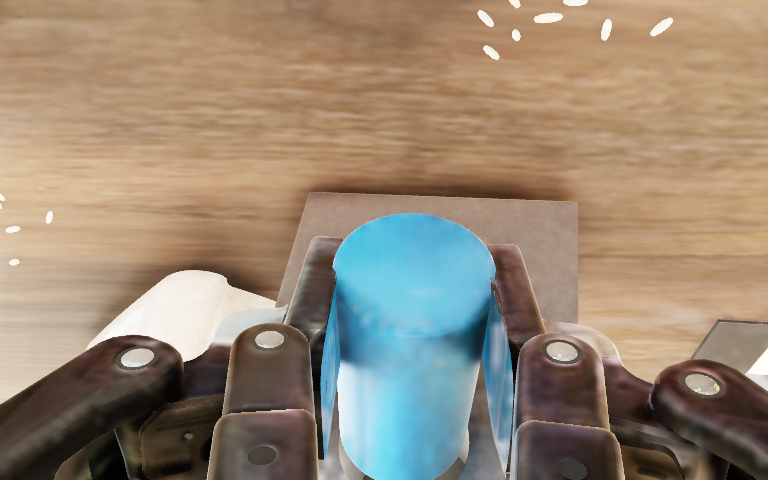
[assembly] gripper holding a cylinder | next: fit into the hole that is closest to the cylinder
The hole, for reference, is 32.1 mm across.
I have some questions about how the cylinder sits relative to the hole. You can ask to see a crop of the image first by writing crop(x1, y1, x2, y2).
crop(210, 130, 560, 480)
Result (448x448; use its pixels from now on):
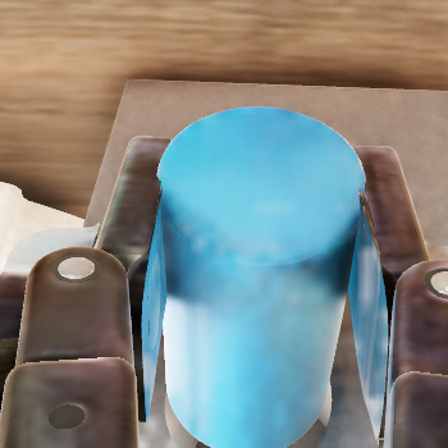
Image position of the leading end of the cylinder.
(246, 381)
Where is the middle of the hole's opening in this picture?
(247, 398)
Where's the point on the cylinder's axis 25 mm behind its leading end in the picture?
(252, 308)
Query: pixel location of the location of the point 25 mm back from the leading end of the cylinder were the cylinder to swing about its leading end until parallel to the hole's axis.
(231, 318)
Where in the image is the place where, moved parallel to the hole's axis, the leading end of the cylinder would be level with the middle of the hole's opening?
(248, 389)
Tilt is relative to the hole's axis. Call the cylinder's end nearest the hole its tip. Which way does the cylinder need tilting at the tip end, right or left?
Right
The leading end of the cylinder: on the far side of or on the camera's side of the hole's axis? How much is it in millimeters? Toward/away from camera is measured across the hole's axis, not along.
1.7 mm to the far side
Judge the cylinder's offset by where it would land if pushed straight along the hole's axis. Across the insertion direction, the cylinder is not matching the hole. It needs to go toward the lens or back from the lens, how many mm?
Toward the lens, 1.7 mm.
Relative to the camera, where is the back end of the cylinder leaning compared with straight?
Away from the camera
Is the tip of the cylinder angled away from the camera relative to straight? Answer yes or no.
no
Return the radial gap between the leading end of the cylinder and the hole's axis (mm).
1.8
